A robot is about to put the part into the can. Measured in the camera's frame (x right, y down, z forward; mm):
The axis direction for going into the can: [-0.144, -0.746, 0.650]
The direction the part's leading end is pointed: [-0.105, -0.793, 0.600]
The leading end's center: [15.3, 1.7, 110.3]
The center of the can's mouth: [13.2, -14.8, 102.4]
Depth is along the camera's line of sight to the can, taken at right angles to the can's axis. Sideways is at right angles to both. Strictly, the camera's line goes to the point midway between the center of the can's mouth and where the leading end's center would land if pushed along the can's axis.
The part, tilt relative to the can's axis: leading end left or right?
Right

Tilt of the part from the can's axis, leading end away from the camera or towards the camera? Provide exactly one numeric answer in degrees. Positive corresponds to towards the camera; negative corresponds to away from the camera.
3.1

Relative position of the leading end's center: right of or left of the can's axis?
Left

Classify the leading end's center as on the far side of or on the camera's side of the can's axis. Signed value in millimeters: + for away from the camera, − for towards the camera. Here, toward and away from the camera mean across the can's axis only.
16.3
